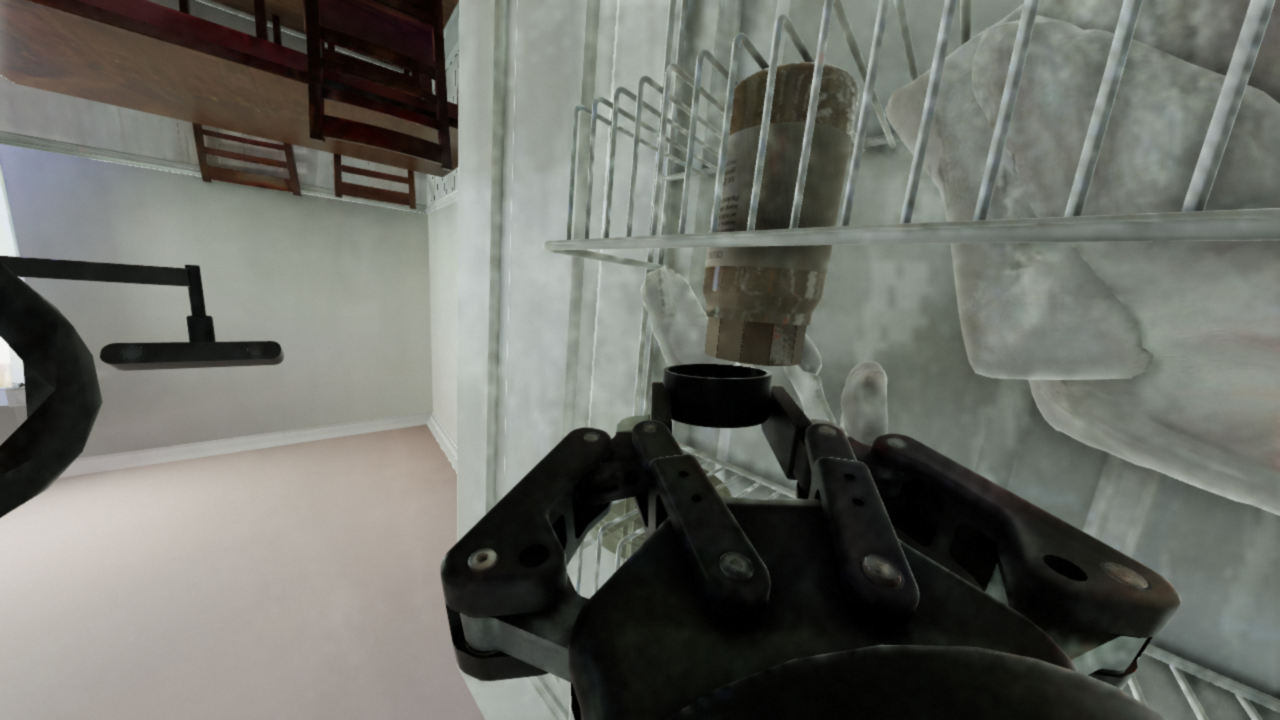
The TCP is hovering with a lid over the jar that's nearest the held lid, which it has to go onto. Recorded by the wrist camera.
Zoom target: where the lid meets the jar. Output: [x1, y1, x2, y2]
[570, 230, 850, 510]
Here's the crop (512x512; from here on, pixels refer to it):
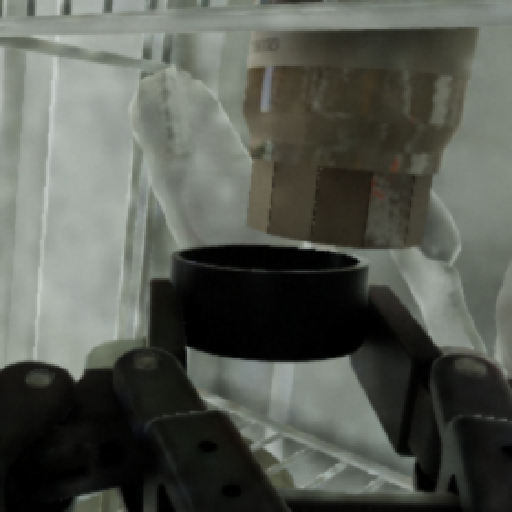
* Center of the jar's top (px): (330, 232)
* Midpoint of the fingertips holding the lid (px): (259, 316)
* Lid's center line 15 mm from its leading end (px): (265, 320)
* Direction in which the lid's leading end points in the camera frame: [0.01, -0.99, -0.12]
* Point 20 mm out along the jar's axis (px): (319, 315)
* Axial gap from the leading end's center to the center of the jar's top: 7 mm
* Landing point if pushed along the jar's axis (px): (270, 228)
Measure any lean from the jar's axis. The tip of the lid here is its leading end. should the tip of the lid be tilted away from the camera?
no
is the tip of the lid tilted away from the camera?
yes
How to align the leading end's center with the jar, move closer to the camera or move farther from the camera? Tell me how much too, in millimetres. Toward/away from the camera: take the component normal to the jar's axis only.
Unclear from this view: somewhere between 5 mm closer and 6 mm farther. I'd look again from closer, or from another side.
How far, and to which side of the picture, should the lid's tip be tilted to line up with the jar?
5° to the right
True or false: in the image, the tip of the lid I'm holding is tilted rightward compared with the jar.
False
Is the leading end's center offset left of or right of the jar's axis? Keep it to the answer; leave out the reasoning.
Left
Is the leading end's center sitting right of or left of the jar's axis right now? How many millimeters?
Left, 13 mm
